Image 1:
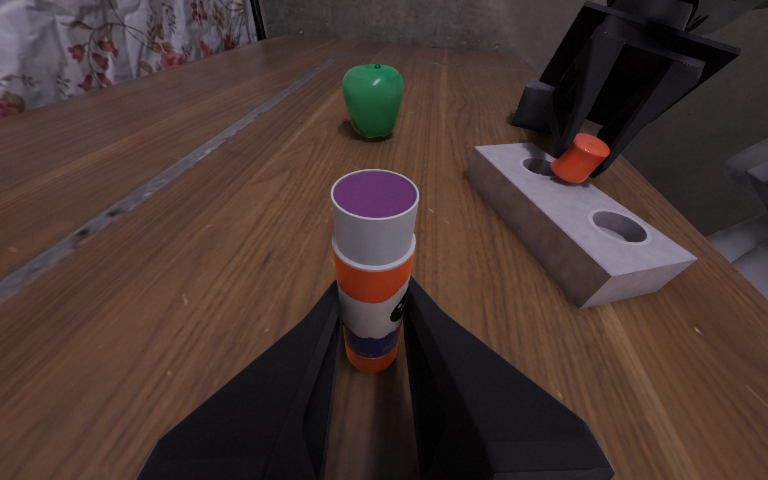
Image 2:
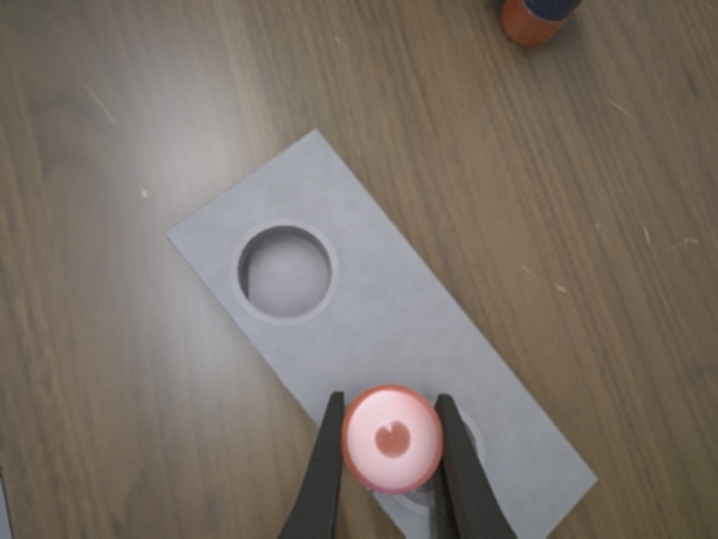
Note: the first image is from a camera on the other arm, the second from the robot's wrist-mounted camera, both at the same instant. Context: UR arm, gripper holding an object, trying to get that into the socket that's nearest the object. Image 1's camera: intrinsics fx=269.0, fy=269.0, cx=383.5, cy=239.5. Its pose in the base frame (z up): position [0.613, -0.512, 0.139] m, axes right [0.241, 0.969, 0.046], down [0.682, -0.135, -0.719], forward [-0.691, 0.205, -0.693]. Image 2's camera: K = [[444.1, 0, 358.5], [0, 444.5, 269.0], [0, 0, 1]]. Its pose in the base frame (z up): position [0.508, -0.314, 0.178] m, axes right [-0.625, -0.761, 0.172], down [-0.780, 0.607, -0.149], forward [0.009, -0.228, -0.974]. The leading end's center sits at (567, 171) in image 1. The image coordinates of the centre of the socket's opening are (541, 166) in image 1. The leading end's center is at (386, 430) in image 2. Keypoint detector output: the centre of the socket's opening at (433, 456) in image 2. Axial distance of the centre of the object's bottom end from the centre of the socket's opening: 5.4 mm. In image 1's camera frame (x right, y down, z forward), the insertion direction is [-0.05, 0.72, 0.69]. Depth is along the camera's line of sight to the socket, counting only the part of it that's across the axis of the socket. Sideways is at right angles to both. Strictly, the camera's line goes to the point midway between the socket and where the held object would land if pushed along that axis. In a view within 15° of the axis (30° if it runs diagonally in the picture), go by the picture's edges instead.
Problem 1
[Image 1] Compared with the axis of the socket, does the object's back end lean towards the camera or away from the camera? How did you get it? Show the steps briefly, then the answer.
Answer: If it were straight, the object would be seen about 67° from end-on
It's seen about 63° from end-on
Its back end leans 67 - 63 = 4° towards the camera, so its leading end points away from the camera
=> towards
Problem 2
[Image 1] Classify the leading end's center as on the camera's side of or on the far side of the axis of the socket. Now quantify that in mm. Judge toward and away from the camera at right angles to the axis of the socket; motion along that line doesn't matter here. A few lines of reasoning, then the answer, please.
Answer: Image 1: leading end at (567, 171), socket at (541, 166)
Image 2: leading end at (386, 430), socket at (433, 456)
Let g be the gap along the axis, d the offset away from image 1's camera, and s the offset to the right in image 1
s ≈ 18.5 mm
In image 1 it looks 2.1 mm out along the axis: 0.92 g + 0.4 d - 0.01 s = 2.1
In image 2 it looks 2.6 mm across the axis (down is positive): 0.89 d + 0.45 s = 2.6
Solving: g = 5.3 mm, d = -6.4 mm
=> 6.4 mm to the camera's side
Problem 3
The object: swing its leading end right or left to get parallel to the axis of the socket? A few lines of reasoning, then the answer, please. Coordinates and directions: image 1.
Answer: Leading end at (567, 171)
20 mm back along its center line: (586, 149)
If it were straight, that would be at (581, 146)
The difference has a component of 6.0 px right
At about 1.57 px/mm, that's 6.0 / 1.57 = 3.8 mm
Its back end leans asin(3.8 / 20) = 11° that way, so its leading end points left
=> right
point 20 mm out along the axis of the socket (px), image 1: (552, 143)
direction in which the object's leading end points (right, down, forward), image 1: [-0.15, 0.57, 0.81]
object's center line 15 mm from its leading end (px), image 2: (389, 434)
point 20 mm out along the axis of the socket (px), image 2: (457, 475)
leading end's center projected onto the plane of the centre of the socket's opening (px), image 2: (382, 427)
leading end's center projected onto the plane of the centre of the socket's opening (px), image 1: (563, 177)
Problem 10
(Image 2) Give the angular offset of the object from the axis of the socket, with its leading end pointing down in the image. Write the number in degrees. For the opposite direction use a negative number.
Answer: 7
